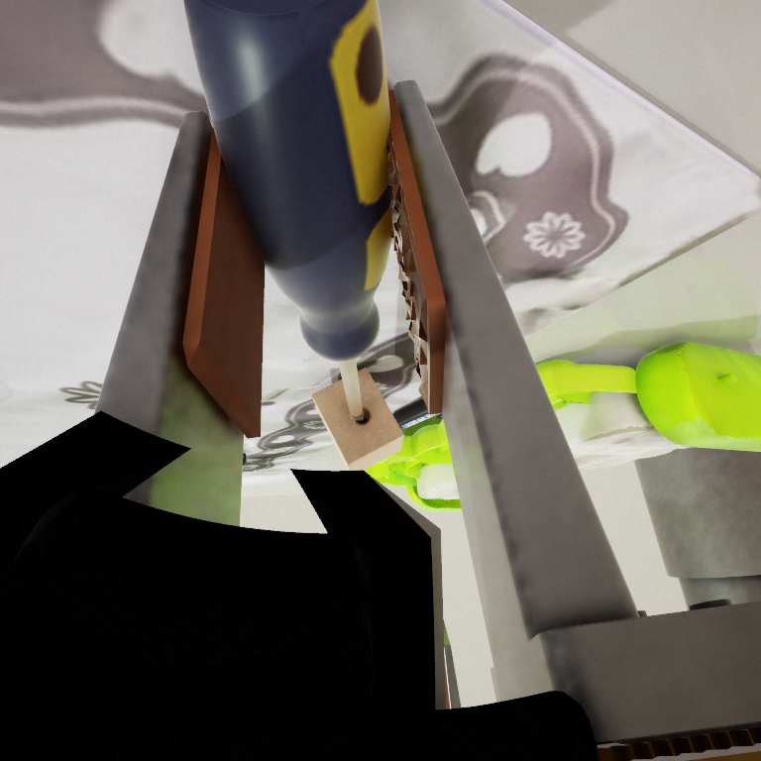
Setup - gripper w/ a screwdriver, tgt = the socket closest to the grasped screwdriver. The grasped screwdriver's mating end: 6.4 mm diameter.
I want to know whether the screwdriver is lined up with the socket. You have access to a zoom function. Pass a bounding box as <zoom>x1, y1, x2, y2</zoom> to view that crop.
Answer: <zoom>290, 380, 390, 480</zoom>
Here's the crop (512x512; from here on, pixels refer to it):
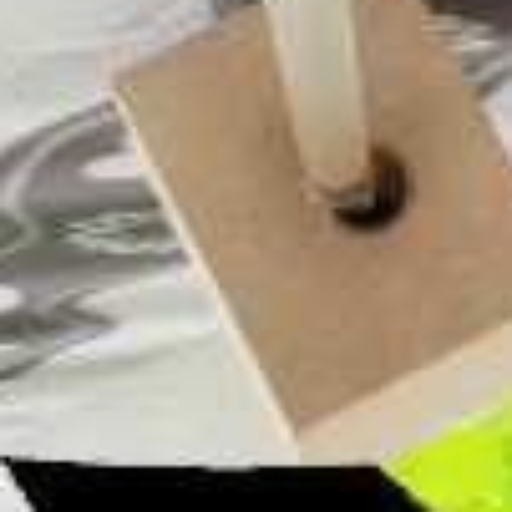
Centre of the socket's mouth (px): (365, 187)
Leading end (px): (344, 205)
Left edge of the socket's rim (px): (324, 187)
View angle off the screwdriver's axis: 15°
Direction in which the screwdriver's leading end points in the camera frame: [0.00, 0.33, 0.95]
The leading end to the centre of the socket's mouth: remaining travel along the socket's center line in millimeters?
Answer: Can't tell exactly when looking along the axis: probably 0 to 21 mm. A look from the side would settle it.
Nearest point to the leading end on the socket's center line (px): (365, 185)
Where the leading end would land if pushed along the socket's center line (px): (345, 207)
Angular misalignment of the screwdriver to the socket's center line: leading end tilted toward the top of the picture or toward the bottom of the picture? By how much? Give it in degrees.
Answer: 0°
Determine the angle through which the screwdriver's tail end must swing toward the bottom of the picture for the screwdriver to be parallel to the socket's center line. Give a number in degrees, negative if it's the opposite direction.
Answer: 0
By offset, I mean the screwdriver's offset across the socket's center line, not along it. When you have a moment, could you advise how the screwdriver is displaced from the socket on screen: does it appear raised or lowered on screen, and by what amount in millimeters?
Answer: Lowered, 2 mm
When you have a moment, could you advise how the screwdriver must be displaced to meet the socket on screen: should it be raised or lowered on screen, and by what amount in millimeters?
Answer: Raised, 2 mm
